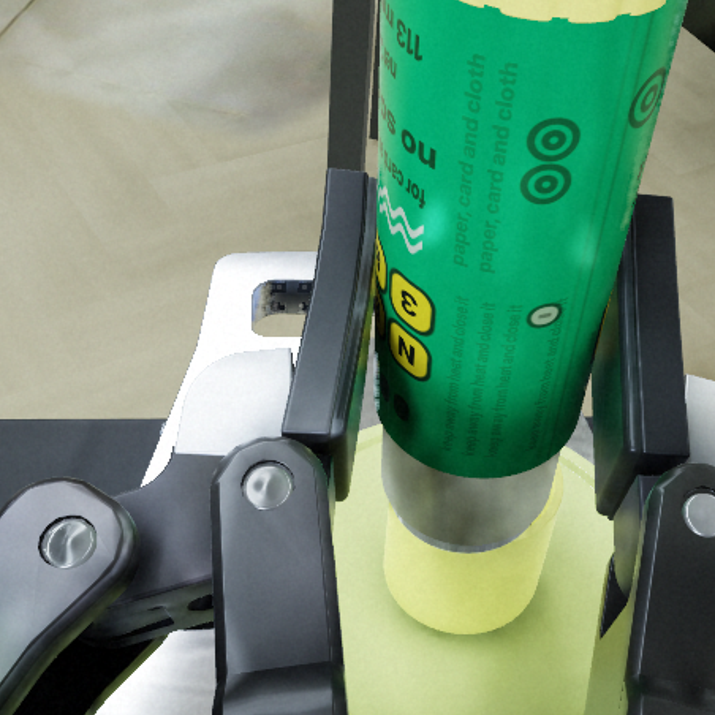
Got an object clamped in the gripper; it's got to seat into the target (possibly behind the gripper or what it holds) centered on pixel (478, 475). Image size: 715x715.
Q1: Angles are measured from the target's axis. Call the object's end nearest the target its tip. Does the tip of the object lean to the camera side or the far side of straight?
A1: It leans to the far side, by 6°.
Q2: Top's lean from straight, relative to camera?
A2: 6° toward the camera.
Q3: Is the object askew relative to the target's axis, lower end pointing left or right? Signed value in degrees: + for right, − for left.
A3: 1
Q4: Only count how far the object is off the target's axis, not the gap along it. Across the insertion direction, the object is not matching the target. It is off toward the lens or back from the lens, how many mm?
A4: Toward the lens, 13.6 mm.
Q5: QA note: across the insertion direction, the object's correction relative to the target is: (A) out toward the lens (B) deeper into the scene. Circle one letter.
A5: B
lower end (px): (465, 488)
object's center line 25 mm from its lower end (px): (478, 391)
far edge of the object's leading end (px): (476, 427)
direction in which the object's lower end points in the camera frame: [-0.12, 0.65, 0.75]
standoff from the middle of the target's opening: 12.3 mm
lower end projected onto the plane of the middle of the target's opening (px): (456, 534)
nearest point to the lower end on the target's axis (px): (487, 428)
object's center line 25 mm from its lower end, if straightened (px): (484, 378)
